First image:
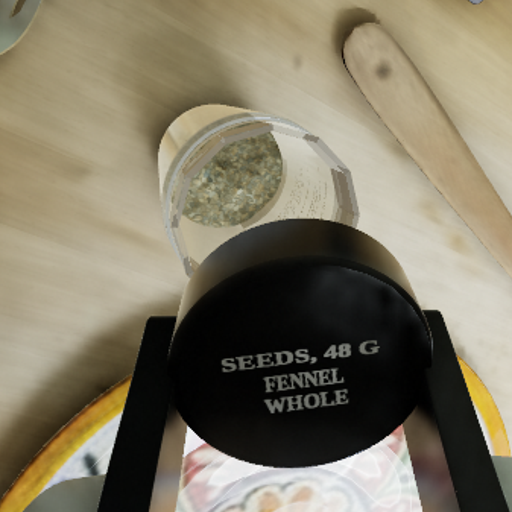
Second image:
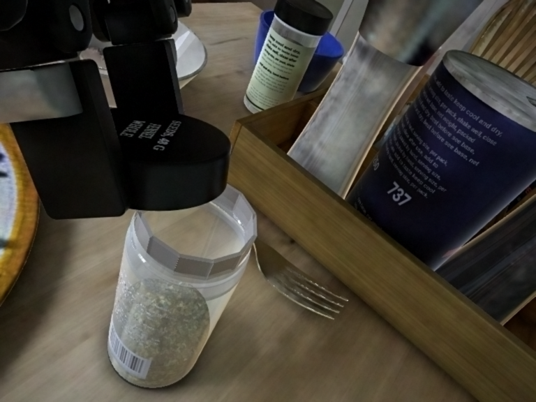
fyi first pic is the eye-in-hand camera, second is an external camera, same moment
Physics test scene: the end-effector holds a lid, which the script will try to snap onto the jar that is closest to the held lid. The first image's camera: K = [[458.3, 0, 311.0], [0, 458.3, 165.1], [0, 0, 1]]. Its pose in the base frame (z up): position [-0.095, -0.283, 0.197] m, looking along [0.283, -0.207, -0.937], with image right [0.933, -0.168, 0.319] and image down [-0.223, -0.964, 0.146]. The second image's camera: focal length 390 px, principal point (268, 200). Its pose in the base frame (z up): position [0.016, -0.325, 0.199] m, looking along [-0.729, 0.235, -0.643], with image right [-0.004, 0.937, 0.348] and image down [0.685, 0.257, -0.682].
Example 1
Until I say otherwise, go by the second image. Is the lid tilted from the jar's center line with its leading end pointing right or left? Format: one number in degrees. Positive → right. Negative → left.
9
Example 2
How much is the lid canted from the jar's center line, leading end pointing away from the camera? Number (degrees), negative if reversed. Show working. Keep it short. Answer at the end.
If it were straight, the lid would be seen about 48° from end-on
It's seen about 64° from end-on
Its back end leans 64 - 48 = 16° farther from the camera, so its leading end points closer to the camera
Final answer: -16
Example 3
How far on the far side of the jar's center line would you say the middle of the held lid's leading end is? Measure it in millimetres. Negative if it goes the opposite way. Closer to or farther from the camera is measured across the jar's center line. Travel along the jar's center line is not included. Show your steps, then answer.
The second image: leading end at (151, 172), jar at (201, 212)
The first image: leading end at (298, 323), jar at (271, 220)
Let g be the gap along the axis, d the offset away from the second image's camera, and s the offset to the right in the second image
s ≈ -18.7 mm
In the second image it looks 6.8 mm out along the axis: 0.7 g + 0.71 d + 0.07 s = 6.8
In the first image it looks -9.9 mm across the axis (right is positive): -0.86 d + 0.51 s = -9.9
Solving: g = 11.2 mm, d = 0.4 mm
Final answer: 0.4
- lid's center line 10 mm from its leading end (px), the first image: (302, 360)
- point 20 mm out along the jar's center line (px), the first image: (299, 250)
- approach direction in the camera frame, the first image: [-0.32, -0.15, 0.94]
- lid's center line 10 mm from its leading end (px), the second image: (153, 142)
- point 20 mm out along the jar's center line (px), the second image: (216, 169)
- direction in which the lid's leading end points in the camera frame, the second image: [-0.19, 0.87, 0.46]
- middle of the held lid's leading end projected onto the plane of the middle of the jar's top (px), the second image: (146, 197)
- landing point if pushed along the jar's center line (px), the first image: (284, 299)
